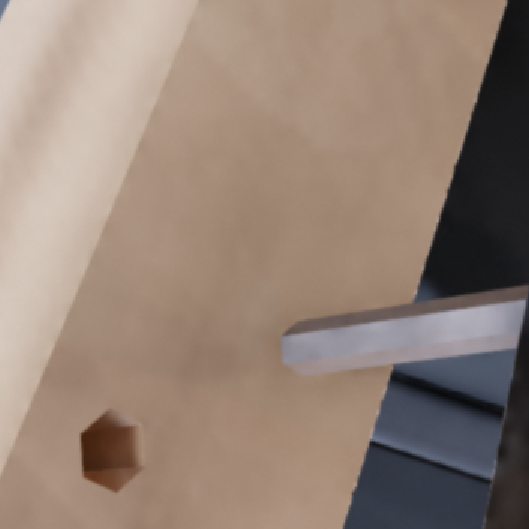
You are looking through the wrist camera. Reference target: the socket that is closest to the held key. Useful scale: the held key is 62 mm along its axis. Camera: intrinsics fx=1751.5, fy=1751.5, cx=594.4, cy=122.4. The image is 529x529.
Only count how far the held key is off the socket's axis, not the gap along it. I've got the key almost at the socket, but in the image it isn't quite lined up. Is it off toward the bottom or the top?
top
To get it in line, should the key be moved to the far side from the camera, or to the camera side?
To the far side from the camera, 2.2 mm.
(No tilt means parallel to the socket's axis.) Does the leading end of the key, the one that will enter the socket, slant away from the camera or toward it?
toward
